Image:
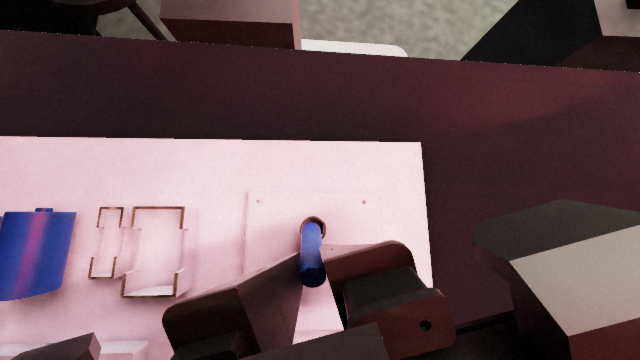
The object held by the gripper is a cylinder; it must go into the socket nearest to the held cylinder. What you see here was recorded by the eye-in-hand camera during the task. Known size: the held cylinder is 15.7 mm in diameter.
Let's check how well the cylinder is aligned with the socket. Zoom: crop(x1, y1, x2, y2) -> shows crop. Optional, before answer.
crop(250, 190, 350, 290)
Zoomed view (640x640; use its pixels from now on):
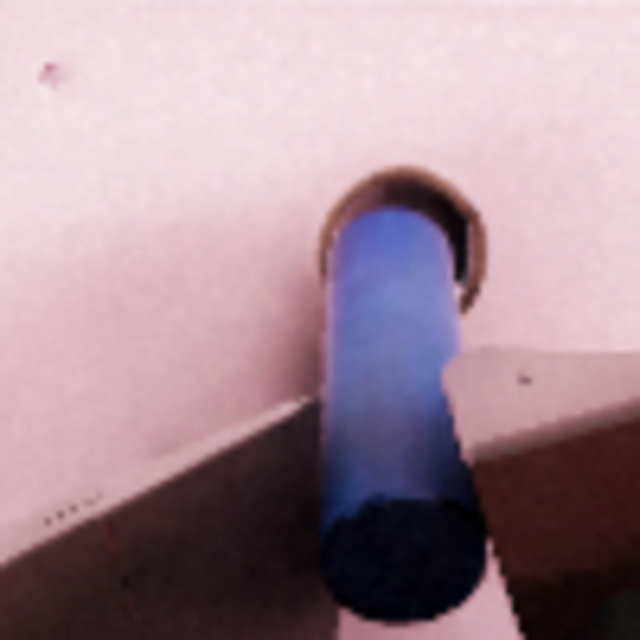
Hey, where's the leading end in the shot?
[389, 259]
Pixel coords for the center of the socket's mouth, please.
[402, 252]
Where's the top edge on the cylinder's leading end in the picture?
[391, 205]
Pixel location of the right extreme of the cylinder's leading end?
[451, 258]
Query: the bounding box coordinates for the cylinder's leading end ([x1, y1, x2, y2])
[328, 205, 451, 311]
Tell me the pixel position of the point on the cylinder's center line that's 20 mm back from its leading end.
[394, 359]
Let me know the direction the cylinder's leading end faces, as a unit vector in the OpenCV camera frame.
[-0.07, -0.32, 0.94]
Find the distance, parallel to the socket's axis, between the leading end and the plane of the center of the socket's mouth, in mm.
Hard to tell from nearly end-on: roughly 2 to 20 mm. A look from the side would help.
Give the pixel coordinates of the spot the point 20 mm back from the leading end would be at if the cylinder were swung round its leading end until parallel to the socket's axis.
[389, 276]
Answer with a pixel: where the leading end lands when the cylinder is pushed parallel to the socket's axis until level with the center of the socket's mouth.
[389, 255]
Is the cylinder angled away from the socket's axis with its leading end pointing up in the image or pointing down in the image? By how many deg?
28 deg up
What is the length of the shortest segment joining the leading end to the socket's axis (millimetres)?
1.8
